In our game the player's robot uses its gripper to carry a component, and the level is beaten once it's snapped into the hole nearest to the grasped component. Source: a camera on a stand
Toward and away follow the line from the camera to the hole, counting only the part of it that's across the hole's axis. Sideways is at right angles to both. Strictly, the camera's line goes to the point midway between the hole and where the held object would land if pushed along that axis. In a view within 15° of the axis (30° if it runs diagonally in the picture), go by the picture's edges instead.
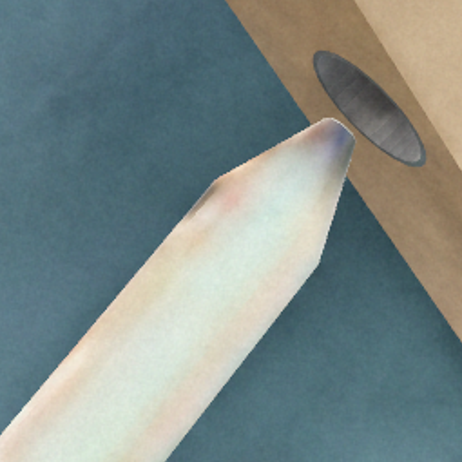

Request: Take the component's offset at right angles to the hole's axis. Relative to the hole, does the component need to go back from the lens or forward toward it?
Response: Back from the lens, 3 mm.
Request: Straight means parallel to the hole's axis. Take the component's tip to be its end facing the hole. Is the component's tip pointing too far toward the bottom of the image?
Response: No
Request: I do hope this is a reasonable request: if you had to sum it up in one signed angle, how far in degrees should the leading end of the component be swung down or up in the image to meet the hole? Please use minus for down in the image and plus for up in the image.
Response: -7°
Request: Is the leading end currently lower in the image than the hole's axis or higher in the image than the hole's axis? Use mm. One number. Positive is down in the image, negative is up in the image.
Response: 0
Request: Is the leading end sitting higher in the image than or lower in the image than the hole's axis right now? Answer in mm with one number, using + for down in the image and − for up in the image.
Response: 0
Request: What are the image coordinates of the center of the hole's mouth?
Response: (368, 109)
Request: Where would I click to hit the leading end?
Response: (342, 128)
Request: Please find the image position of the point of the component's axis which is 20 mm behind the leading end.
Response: (202, 301)
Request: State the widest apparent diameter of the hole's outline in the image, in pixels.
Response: 141
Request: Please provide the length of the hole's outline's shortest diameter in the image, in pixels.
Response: 42
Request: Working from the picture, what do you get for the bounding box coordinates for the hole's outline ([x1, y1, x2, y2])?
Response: [317, 56, 420, 161]
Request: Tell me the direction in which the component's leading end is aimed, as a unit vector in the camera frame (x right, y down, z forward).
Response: [0.60, -0.72, 0.35]
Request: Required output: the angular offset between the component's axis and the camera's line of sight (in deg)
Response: 75
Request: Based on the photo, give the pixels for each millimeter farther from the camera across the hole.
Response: 3.1
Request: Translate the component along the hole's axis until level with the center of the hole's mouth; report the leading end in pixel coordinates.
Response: (371, 100)
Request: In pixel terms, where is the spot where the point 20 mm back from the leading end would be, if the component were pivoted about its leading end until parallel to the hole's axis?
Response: (183, 283)
